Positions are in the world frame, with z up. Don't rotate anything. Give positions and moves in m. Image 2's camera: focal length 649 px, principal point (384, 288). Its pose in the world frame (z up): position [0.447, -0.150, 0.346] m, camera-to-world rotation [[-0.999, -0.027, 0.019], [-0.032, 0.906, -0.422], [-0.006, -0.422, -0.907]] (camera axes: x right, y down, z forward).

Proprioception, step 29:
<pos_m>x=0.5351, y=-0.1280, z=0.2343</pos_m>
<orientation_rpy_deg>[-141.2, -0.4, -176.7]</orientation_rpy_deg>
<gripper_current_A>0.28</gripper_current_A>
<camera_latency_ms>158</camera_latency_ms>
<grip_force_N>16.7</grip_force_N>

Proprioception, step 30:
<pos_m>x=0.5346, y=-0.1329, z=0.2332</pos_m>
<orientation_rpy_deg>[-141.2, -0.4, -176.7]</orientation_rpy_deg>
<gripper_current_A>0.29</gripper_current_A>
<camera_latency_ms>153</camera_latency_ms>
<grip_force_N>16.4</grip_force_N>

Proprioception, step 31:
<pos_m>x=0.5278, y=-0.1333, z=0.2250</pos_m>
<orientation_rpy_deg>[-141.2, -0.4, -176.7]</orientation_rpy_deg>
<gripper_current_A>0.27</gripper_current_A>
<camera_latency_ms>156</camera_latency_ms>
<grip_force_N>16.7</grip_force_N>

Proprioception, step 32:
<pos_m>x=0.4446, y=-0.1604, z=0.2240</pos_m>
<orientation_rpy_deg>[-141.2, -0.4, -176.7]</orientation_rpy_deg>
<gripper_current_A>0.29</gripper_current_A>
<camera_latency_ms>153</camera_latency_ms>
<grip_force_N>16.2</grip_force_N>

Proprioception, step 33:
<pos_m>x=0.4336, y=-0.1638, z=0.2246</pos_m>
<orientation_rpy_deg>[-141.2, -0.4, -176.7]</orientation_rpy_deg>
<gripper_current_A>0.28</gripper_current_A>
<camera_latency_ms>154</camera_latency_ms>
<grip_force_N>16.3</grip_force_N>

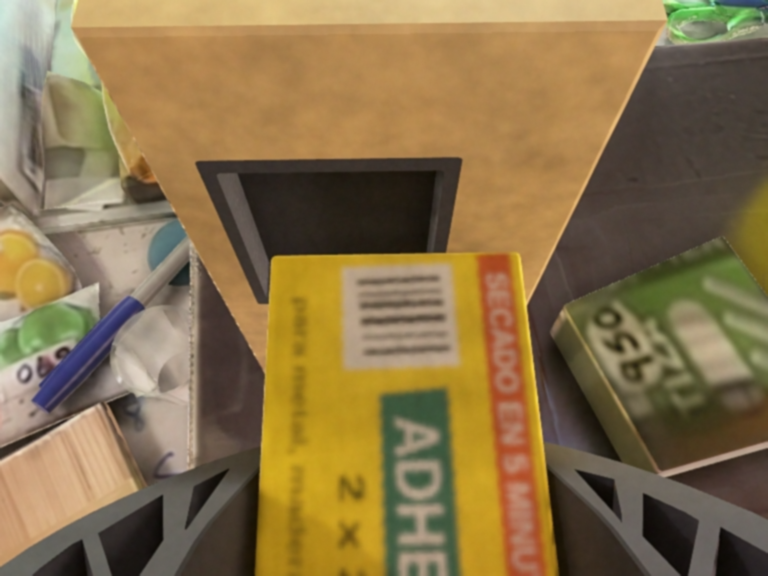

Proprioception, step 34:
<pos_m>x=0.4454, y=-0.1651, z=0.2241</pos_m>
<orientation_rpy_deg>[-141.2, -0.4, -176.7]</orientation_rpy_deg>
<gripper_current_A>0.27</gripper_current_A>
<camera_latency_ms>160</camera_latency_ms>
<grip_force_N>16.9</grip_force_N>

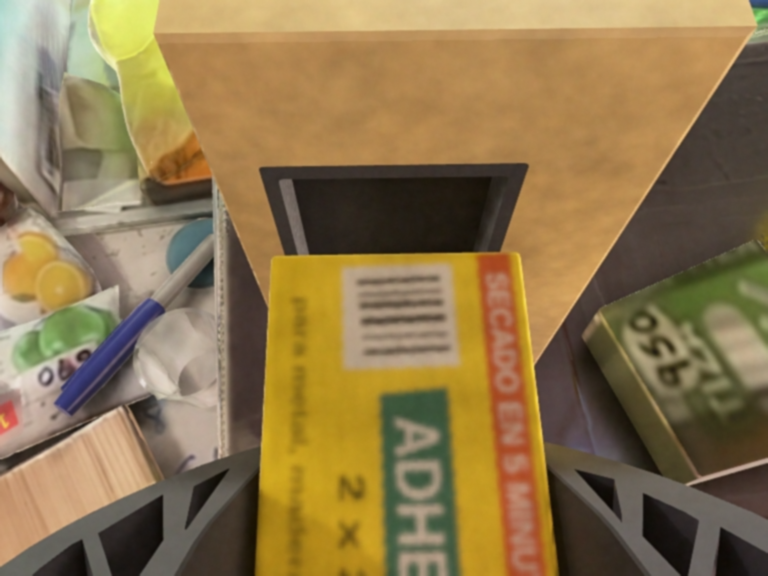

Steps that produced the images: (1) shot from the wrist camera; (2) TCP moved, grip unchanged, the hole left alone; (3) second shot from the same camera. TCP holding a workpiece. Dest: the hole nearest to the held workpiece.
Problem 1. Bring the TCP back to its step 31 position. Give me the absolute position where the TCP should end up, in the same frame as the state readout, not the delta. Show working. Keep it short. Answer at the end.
Now at x=0.4454, y=-0.1651, z=0.2241
Move by x=0.0824, y=0.0318, z=0.0009
x: 0.4454 + 0.0824 = 0.5278
y: -0.1651 + 0.0318 = -0.1333
z: 0.2241 + 0.0009 = 0.2250
=> x=0.5278, y=-0.1333, z=0.2250
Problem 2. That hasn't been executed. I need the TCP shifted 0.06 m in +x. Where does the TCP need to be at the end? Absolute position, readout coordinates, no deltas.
x=0.5054, y=-0.1651, z=0.2241
